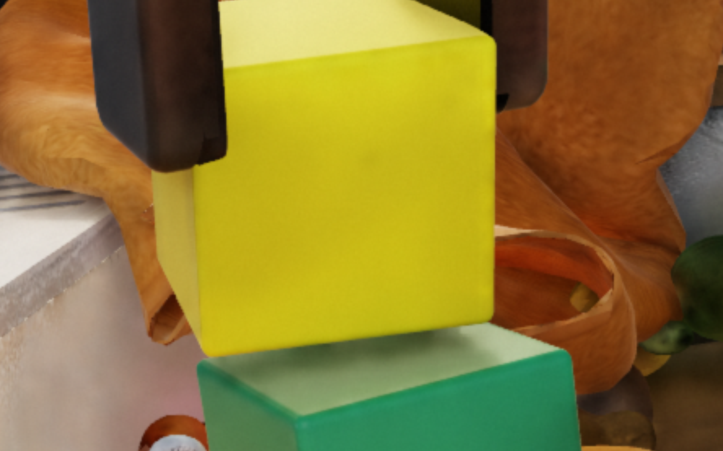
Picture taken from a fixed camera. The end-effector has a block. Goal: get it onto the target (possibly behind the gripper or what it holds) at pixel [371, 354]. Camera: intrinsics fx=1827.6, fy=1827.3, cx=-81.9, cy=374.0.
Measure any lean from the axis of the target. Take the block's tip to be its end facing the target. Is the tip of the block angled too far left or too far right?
Too far left

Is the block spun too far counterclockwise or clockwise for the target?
Clockwise

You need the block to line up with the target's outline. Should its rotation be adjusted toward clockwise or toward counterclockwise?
It should be adjusted toward counterclockwise.

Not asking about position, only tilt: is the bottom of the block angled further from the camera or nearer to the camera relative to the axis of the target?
Further
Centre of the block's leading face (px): [314, 292]

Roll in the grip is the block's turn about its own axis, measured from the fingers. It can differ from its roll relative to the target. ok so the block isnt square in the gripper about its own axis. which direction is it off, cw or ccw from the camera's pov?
cw

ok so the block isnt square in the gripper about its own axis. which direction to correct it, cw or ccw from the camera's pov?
ccw
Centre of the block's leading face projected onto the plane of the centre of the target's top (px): [322, 346]
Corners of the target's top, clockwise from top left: [193, 359], [433, 299], [572, 348], [297, 419]

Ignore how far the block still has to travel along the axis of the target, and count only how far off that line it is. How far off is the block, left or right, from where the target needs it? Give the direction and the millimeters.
4.8 mm left
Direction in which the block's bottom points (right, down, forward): [0.12, 0.91, 0.40]
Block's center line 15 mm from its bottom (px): [310, 157]

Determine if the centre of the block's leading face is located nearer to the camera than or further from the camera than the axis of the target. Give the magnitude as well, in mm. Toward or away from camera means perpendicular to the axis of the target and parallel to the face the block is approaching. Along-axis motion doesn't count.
5.7 mm further

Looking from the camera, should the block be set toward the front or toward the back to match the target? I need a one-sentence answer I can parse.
It should be set toward the front.
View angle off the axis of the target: 74°

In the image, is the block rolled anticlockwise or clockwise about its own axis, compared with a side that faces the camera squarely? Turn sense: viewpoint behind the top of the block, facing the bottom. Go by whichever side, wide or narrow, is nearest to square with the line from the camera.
Anticlockwise
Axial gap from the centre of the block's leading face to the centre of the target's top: 6.1 mm
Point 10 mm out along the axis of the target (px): [358, 261]
